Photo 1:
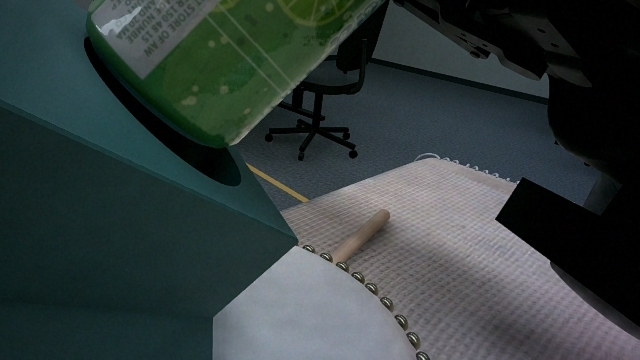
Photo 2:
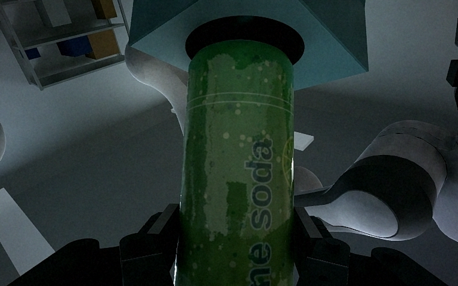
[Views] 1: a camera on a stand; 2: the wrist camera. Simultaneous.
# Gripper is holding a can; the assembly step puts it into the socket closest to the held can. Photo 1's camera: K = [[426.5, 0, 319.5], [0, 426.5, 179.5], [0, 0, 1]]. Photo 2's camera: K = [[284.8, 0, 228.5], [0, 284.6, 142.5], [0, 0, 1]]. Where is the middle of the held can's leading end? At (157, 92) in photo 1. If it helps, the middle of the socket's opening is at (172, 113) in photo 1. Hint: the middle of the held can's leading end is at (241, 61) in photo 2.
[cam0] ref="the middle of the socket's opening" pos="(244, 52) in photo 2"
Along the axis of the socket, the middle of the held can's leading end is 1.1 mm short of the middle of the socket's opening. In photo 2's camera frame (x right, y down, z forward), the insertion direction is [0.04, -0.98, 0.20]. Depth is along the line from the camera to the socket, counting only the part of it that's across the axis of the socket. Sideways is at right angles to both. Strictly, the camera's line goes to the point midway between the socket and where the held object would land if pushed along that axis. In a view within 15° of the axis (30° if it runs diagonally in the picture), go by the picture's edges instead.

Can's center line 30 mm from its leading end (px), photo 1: (225, 23)
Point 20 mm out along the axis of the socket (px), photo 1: (218, 69)
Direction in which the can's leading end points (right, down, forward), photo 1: [-0.73, 0.68, 0.10]
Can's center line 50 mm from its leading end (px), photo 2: (238, 152)
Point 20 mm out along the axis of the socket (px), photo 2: (243, 88)
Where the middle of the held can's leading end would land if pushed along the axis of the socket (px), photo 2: (241, 59)
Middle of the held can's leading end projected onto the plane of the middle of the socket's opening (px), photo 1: (154, 94)

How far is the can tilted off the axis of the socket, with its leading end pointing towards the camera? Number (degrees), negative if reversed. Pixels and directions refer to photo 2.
1

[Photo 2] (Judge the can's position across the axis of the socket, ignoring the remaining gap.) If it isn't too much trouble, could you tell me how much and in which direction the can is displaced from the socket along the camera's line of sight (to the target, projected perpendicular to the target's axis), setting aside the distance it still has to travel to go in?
8 mm away from the camera

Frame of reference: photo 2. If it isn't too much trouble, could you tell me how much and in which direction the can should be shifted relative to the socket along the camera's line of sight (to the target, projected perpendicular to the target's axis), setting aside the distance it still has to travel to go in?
8 mm toward the camera

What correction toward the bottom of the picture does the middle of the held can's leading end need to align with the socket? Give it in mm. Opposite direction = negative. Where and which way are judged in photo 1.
7

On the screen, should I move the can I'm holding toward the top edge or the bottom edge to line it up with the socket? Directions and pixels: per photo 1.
bottom
